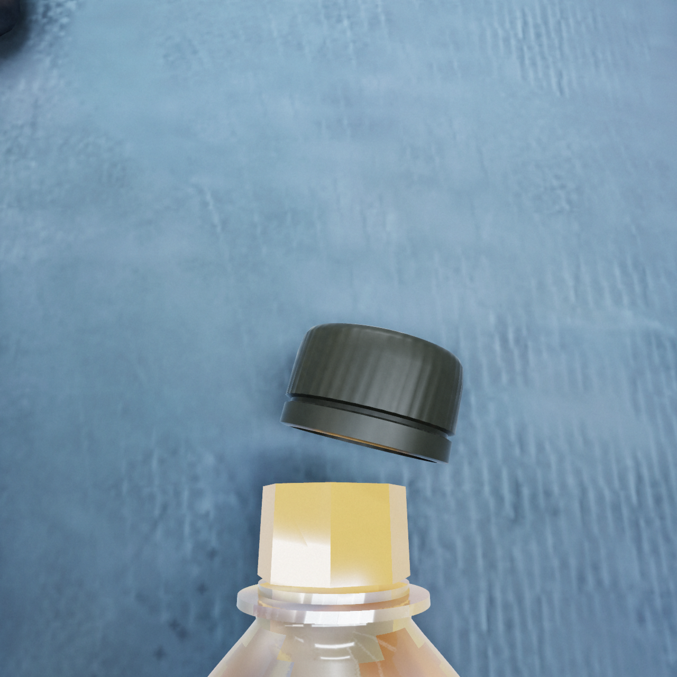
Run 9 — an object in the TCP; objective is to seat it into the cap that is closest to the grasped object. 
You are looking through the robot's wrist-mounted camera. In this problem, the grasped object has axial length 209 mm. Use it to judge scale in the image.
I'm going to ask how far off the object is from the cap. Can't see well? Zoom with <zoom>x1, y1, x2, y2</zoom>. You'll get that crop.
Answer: <zoom>130, 267, 540, 677</zoom>
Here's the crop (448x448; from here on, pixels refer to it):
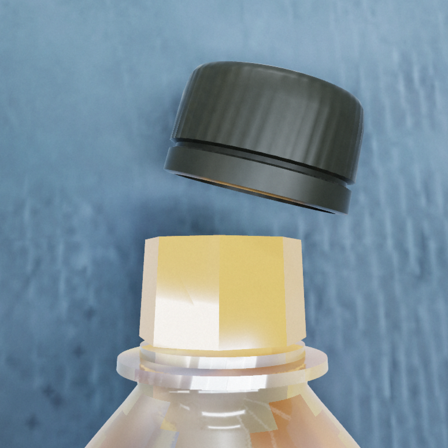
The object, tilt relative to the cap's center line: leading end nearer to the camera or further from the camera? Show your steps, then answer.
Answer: If it were straight, the object would be seen about 94° from end-on
It's seen about 87° from end-on
Its rear end leans 94 - 87 = 7° nearer to the camera, so its leading end points further from the camera
Answer: further
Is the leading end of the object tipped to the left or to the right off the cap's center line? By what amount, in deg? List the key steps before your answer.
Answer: Leading end at (222, 239)
20 mm back along its center line: (222, 389)
If it were straight, that would be at (190, 380)
The difference has a component of 33.8 px to the right
At about 7.05 px/mm, that's 33.8 / 7.05 = 4.8 mm
Its rear end leans asin(4.8 / 20) = 14° that way, so its leading end points to the left
Answer: 14 deg left
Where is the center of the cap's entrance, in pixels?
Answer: (253, 193)
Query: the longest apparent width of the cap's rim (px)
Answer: 167
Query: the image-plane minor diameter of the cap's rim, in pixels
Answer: 4
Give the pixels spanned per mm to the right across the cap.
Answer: 6.5
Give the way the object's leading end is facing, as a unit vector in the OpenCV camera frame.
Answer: [0.00, -0.93, 0.37]
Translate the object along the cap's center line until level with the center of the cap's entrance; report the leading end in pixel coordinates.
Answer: (234, 189)
